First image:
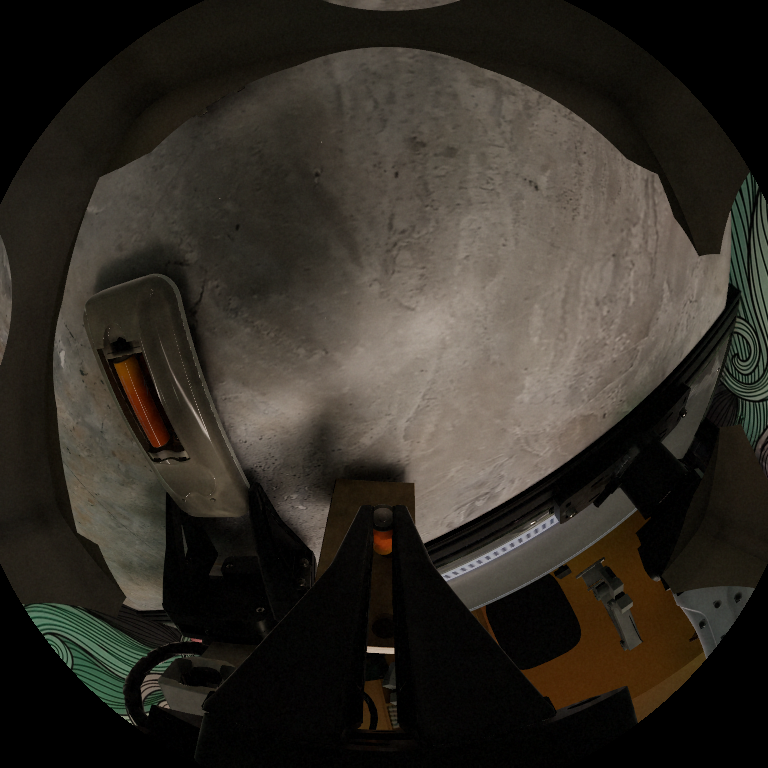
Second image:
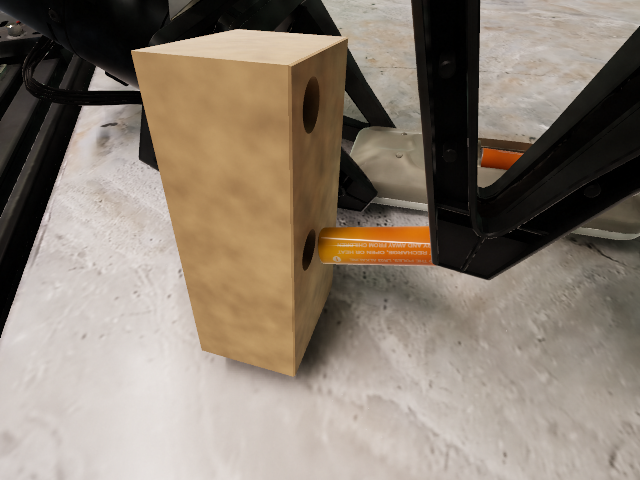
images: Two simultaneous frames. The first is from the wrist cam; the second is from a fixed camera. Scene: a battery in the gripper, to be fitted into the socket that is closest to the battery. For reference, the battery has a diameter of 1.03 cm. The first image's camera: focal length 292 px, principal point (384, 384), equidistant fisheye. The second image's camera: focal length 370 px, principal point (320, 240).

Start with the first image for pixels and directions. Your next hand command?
Swing the battery's tail end 12.9 deg away from the camera, pivoting on its leading end. Move the battery 2.8 mm right. Then push it straight in.
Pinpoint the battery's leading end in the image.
(383, 544)
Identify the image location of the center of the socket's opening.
(389, 547)
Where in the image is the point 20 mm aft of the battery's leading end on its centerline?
(383, 534)
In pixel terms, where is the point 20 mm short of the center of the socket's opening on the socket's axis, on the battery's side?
(390, 527)
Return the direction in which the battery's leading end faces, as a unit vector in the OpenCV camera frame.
[0.00, 0.70, 0.71]
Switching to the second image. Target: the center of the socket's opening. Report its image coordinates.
(309, 249)
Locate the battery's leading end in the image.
(322, 245)
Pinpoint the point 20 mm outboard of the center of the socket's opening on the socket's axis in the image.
(380, 264)
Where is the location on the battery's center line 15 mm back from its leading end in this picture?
(374, 245)
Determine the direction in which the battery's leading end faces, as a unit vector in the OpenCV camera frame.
[-0.94, 0.00, 0.34]
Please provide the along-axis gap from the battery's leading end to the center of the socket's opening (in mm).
2.9
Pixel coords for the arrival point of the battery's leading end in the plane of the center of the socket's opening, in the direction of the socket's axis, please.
(312, 243)
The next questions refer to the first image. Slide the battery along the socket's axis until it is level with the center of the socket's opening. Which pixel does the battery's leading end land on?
(383, 547)
